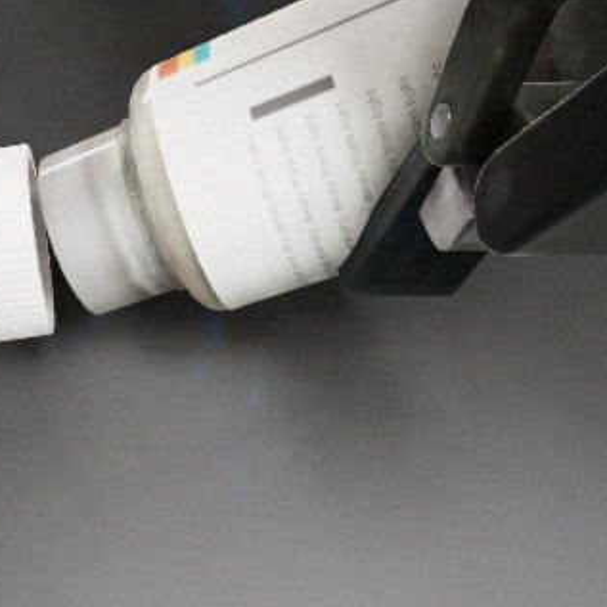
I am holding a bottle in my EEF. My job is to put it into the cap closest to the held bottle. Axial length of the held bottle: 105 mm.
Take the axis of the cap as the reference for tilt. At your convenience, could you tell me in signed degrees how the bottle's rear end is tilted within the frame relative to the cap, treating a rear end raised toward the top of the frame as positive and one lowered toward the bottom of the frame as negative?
+12°

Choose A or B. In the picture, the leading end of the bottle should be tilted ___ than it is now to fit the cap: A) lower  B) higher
B

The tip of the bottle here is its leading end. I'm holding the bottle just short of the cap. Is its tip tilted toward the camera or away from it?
Away from the camera.

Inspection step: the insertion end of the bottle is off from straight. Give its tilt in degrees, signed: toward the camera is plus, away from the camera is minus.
-15°
